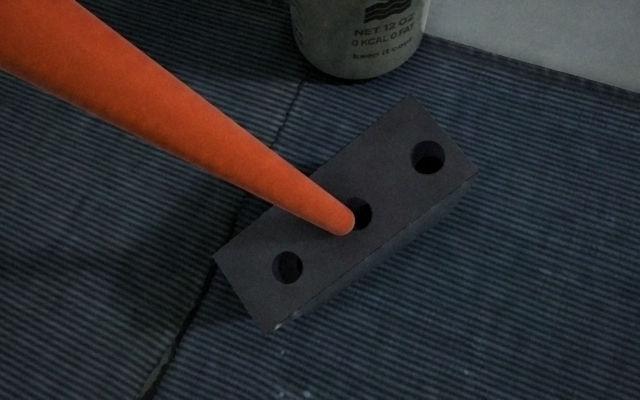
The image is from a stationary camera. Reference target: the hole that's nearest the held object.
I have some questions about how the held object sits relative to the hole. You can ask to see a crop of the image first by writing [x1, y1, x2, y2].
[290, 180, 390, 280]
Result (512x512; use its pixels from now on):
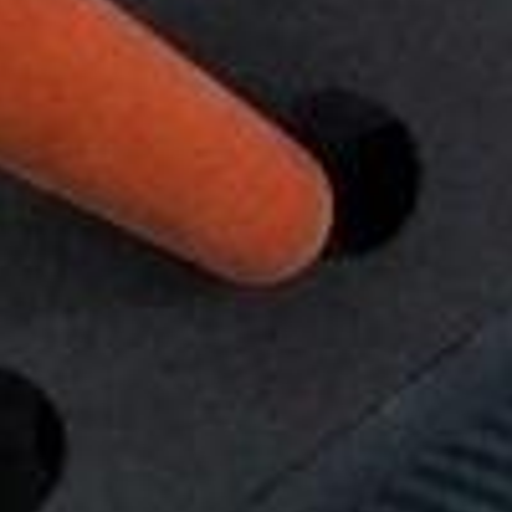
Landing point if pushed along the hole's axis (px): (274, 214)
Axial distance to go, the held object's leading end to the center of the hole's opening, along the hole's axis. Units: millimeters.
Unclear when looking along the axis: about 1 to 15 mm. A look from the side would help.
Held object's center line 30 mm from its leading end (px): (79, 98)
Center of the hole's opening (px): (333, 174)
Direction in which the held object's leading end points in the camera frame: [0.31, 0.21, 0.93]
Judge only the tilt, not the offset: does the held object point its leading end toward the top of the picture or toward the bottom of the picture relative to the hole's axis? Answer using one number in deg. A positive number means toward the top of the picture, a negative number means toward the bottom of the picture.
-7
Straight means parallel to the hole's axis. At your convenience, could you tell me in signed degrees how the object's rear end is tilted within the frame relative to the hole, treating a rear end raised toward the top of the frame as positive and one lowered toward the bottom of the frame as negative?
+7°
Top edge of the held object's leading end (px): (265, 138)
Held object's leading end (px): (263, 212)
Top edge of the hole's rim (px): (333, 89)
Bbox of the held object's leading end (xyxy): [192, 139, 336, 286]
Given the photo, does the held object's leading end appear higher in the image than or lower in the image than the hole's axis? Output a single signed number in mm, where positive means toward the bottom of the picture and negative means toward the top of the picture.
2.2
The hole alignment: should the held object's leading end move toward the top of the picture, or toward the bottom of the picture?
Up
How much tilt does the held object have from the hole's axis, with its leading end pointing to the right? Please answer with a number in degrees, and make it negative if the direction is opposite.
3
